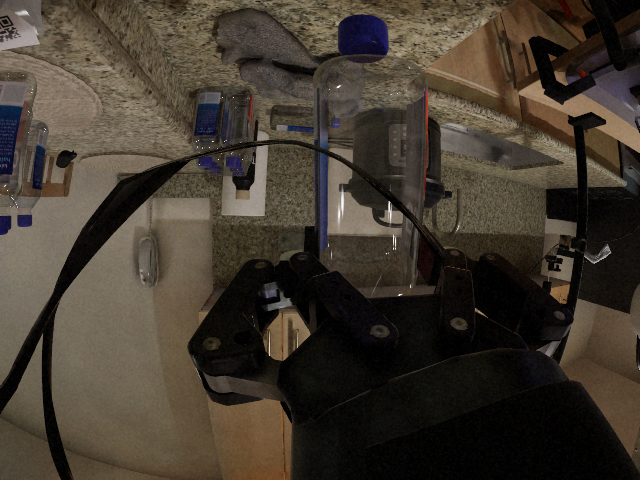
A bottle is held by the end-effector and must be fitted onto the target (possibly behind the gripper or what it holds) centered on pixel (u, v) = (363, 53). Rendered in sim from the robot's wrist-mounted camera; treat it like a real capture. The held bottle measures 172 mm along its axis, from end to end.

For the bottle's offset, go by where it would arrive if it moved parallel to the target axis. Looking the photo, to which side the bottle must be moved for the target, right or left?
Left
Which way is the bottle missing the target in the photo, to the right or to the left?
It's missing it to the right.
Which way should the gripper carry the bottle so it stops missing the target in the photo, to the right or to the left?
It should carry it to the left.
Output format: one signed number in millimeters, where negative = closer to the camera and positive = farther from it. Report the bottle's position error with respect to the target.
-3.4
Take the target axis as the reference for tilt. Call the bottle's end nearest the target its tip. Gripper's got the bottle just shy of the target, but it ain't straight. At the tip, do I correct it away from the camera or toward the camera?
Away
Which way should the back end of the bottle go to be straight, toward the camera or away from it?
Toward the camera, by 14°.
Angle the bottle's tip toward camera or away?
away
